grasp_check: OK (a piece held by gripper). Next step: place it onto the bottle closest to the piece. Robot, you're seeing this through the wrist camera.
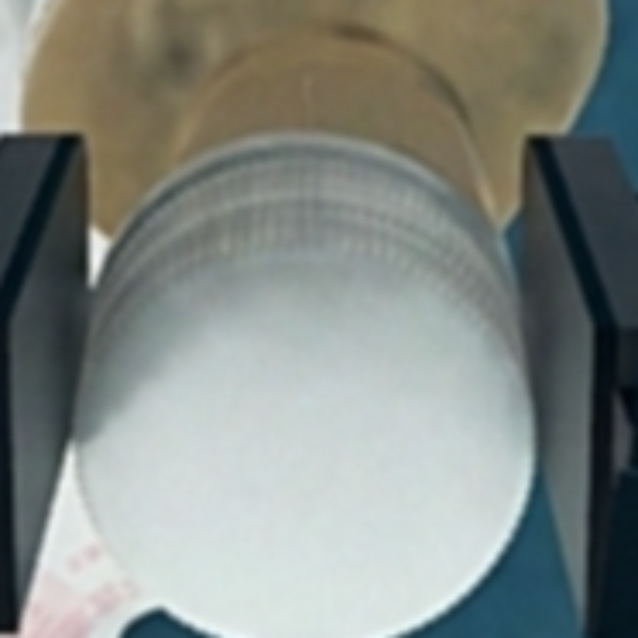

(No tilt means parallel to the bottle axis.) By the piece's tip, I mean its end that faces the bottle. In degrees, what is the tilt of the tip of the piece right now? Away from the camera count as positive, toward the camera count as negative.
+6.3°
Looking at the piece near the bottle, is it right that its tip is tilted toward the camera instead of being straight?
No
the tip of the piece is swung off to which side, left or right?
right
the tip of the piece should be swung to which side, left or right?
left
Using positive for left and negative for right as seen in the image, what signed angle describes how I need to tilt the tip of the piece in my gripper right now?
2.6°
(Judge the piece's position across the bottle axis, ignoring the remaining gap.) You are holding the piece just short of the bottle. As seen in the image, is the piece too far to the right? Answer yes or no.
No
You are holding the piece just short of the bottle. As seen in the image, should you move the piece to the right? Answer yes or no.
Yes
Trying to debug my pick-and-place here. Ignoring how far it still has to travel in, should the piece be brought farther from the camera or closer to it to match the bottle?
Farther
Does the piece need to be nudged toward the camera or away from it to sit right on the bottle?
Away from it
